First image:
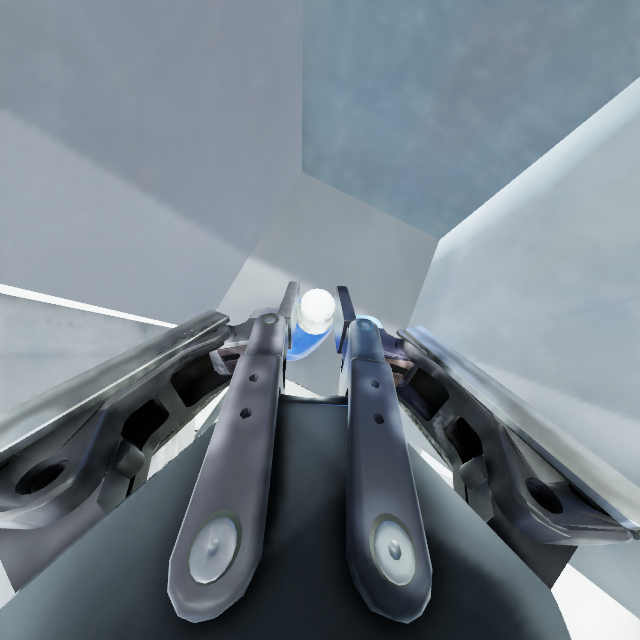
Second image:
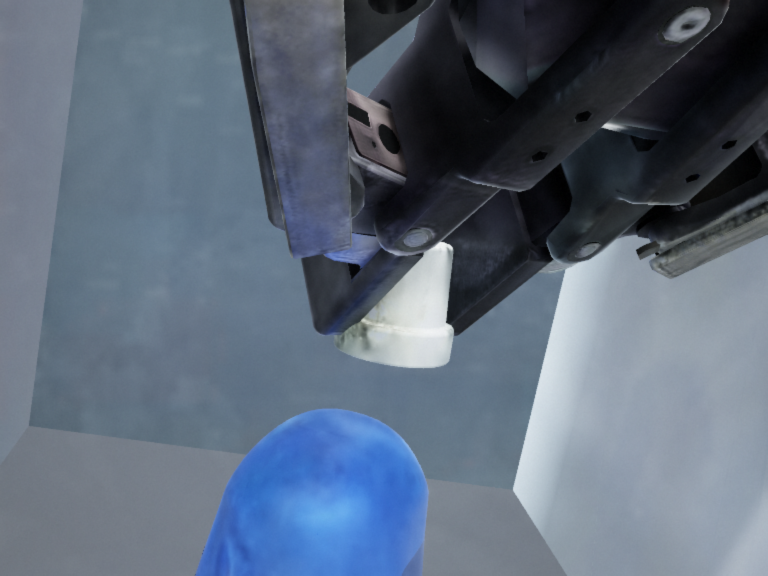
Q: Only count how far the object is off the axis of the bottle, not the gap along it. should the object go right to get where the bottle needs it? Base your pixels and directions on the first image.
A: no

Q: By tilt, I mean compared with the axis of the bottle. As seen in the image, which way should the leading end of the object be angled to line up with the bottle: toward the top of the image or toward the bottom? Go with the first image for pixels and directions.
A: top

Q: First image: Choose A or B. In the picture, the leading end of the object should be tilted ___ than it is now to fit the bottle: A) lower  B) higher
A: B

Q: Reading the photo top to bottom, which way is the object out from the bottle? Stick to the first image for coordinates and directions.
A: Toward the top

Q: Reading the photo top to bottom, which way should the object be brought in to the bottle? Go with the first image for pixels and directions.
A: Toward the bottom

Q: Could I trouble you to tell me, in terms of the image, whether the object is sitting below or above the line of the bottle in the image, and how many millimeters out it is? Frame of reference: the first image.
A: Above, 3.1 mm
